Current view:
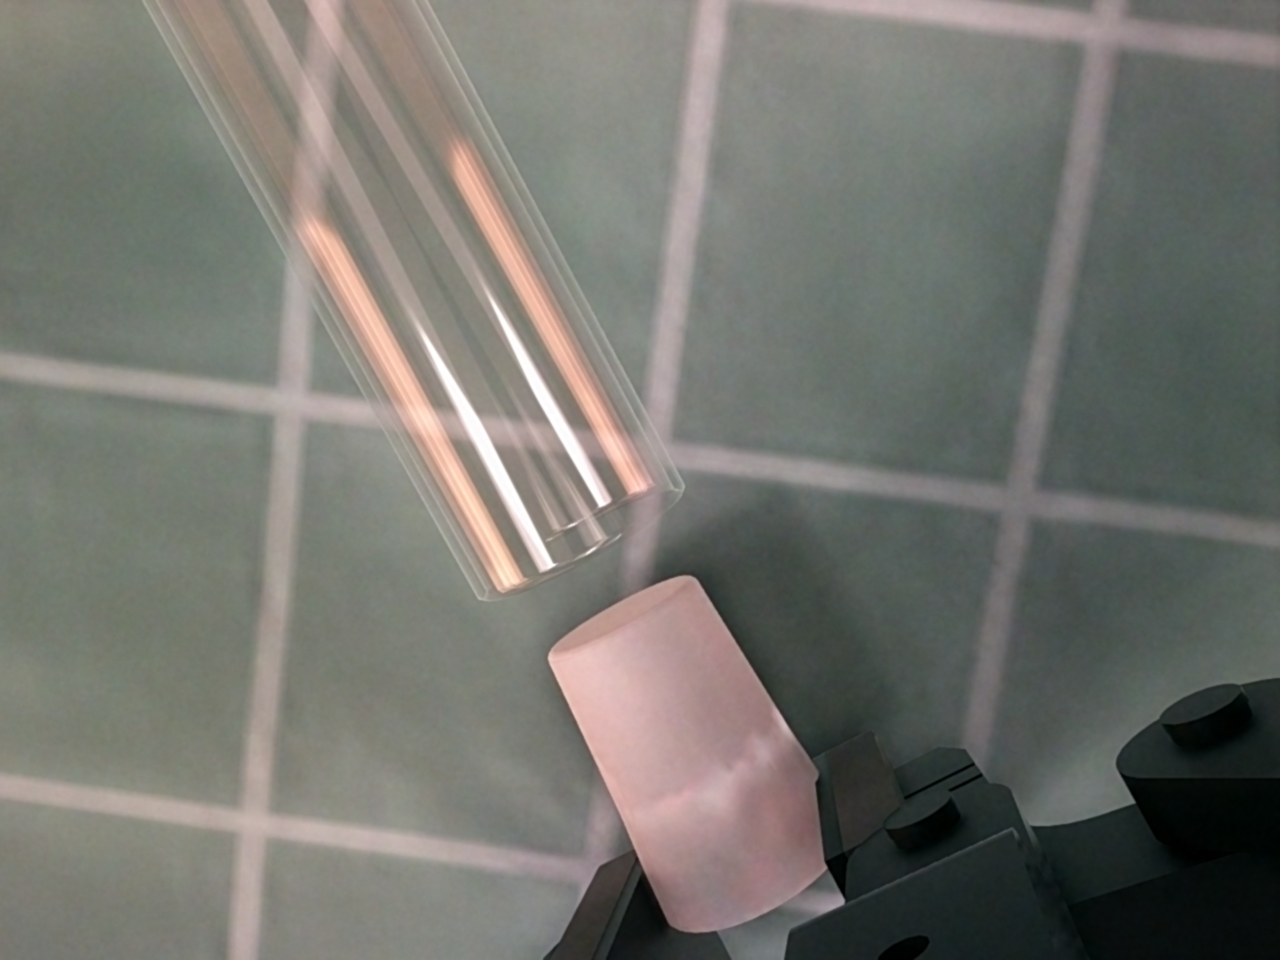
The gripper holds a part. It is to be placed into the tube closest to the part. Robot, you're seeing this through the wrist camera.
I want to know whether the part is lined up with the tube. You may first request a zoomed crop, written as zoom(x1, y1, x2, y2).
zoom(290, 310, 890, 910)
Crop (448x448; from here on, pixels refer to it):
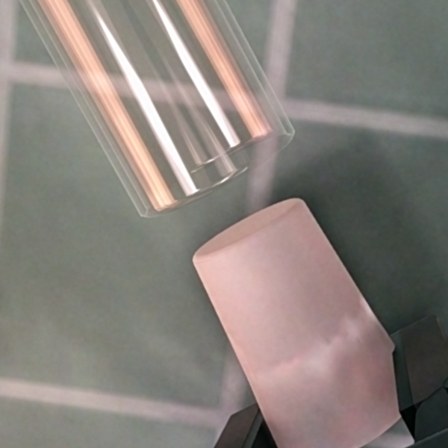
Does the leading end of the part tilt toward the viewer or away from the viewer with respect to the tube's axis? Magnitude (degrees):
4° away
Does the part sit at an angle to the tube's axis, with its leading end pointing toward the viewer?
No
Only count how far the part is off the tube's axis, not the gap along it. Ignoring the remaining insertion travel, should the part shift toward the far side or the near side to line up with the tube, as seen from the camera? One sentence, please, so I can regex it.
It should shift toward the near side.
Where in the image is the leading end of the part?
[245, 226]
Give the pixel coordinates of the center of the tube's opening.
[218, 173]
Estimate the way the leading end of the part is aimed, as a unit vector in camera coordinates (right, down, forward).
[-0.47, -0.88, -0.05]
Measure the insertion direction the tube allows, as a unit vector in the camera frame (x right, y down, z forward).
[-0.47, -0.87, -0.12]
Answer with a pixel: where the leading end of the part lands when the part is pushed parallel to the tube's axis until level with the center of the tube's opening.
[211, 163]
